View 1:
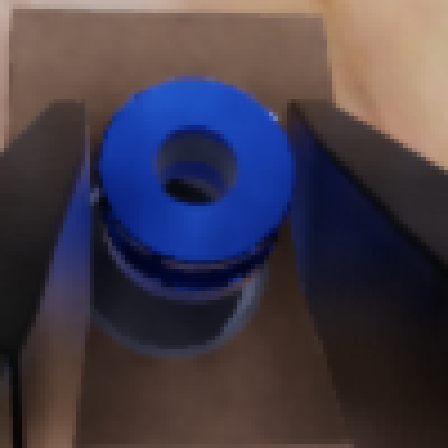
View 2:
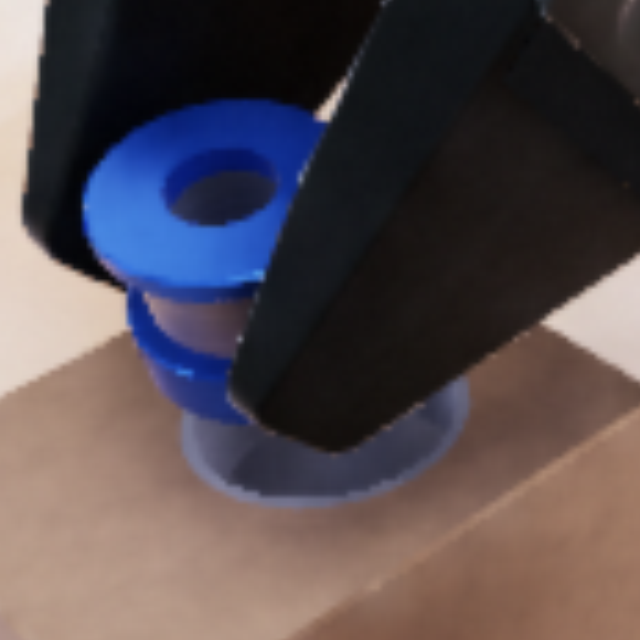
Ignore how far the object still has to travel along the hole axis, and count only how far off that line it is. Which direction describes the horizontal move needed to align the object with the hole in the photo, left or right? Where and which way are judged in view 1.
Left
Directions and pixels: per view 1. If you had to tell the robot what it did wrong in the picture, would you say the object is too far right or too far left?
I'd say it's too far right.
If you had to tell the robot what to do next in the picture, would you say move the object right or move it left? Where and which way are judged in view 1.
I'd say move it left.
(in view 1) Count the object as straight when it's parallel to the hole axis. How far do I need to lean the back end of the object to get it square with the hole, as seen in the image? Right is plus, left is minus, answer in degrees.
6°
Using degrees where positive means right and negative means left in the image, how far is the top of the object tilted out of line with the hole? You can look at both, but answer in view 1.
-6°
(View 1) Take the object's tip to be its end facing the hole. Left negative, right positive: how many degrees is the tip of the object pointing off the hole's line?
6°
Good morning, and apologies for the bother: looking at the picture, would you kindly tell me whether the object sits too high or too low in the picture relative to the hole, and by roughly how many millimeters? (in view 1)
Too high, by 2.3 mm
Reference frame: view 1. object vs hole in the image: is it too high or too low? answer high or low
high
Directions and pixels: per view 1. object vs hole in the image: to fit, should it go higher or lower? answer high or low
low
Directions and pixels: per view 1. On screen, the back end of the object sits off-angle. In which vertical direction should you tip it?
Down
